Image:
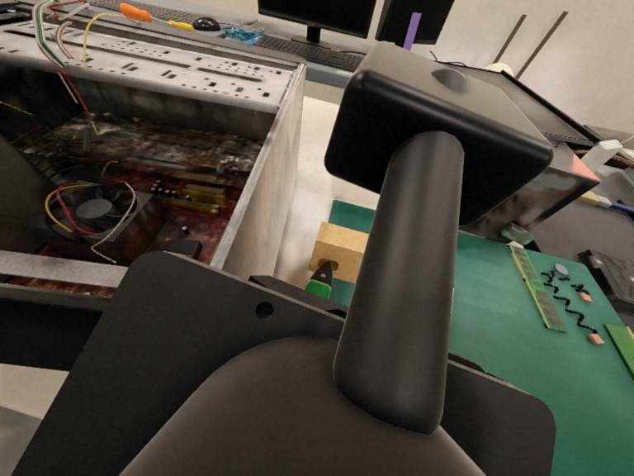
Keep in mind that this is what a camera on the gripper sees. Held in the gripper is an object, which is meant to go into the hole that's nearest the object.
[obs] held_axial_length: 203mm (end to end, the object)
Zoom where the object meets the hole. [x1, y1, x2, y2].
[280, 220, 380, 320]
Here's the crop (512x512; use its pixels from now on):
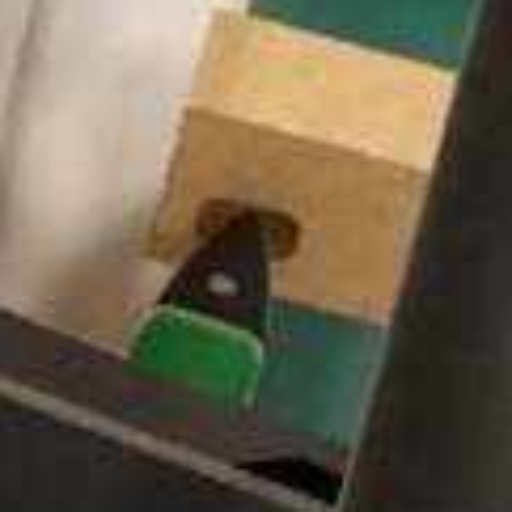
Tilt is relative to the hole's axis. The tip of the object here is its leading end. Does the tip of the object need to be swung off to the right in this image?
No.
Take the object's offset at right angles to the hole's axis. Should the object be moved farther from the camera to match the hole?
Yes
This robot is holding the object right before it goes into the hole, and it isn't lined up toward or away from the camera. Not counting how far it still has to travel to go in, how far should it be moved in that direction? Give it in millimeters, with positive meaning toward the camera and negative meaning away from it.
-5.6 mm
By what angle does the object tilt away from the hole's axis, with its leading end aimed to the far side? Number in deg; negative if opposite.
+1
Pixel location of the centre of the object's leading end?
(252, 213)
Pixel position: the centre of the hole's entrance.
(247, 230)
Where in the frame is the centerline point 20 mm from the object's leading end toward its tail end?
(228, 275)
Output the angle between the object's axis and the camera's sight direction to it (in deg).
39
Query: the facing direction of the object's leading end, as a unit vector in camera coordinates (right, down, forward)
[0.27, -0.49, 0.83]
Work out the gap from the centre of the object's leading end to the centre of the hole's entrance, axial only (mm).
1.1
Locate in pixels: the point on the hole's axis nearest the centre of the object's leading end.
(246, 233)
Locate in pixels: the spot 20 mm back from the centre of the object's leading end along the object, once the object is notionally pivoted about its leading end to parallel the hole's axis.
(241, 278)
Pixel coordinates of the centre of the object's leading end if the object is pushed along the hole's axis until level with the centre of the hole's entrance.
(253, 209)
